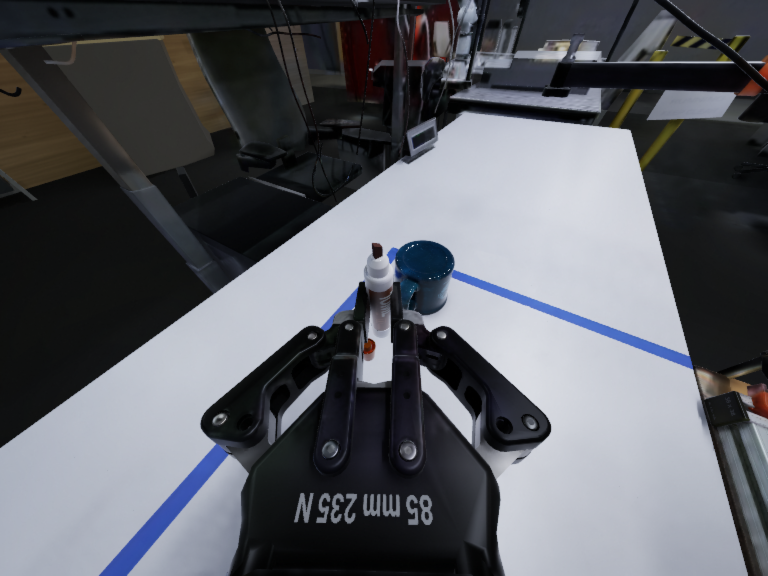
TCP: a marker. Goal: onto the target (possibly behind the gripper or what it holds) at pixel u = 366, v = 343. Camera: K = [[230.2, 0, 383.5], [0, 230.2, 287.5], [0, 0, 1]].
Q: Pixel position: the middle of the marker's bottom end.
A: [381, 328]
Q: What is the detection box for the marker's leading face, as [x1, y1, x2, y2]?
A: [371, 319, 391, 338]
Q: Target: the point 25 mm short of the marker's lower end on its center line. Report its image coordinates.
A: [381, 317]
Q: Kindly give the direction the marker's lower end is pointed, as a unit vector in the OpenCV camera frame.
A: [0.01, 0.52, 0.86]
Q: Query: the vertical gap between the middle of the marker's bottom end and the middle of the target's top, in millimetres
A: 39.2 mm
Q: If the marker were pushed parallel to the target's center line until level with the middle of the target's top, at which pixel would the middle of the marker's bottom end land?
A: [382, 348]
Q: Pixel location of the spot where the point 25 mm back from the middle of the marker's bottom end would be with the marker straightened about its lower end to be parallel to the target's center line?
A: [380, 312]
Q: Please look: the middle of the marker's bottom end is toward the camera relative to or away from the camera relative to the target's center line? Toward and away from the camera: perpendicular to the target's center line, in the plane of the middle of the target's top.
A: toward
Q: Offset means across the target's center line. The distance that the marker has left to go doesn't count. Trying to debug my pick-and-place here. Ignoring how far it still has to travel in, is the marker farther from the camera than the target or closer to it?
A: Closer
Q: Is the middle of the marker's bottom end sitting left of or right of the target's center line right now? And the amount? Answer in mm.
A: right, 16.4 mm
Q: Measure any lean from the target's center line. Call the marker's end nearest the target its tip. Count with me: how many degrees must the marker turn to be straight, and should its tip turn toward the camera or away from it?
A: 10 degrees, toward the camera.
